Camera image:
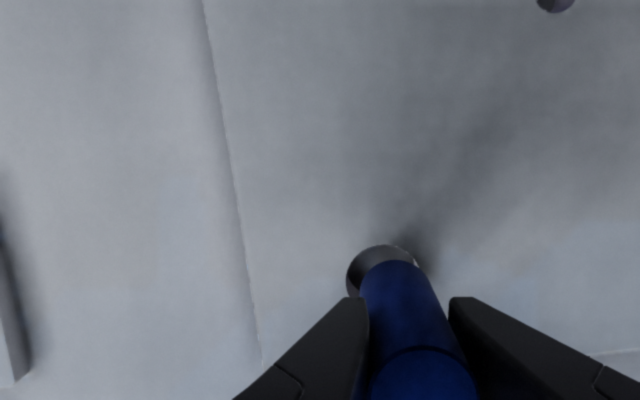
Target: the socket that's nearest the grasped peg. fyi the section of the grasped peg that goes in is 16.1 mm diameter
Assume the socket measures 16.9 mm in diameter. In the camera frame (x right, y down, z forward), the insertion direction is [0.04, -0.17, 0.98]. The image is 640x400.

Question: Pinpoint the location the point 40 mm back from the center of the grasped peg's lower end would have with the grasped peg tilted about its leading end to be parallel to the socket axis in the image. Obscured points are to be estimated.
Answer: (417, 375)
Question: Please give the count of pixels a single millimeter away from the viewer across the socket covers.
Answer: 4.2
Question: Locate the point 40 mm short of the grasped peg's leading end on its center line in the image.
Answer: (416, 371)
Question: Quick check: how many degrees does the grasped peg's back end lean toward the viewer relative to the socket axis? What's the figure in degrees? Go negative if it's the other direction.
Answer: 1.2
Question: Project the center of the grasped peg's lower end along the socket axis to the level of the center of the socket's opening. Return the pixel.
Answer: (393, 285)
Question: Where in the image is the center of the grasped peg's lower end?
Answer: (395, 293)
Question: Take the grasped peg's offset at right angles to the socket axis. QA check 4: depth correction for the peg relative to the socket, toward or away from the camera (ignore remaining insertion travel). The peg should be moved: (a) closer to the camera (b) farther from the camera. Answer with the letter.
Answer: a
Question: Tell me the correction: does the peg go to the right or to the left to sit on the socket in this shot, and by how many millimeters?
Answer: To the left, 2 millimeters
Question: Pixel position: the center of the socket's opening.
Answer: (383, 280)
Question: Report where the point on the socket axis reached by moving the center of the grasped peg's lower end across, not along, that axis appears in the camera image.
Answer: (385, 288)
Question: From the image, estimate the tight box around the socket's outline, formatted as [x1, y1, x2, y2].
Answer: [345, 245, 420, 316]
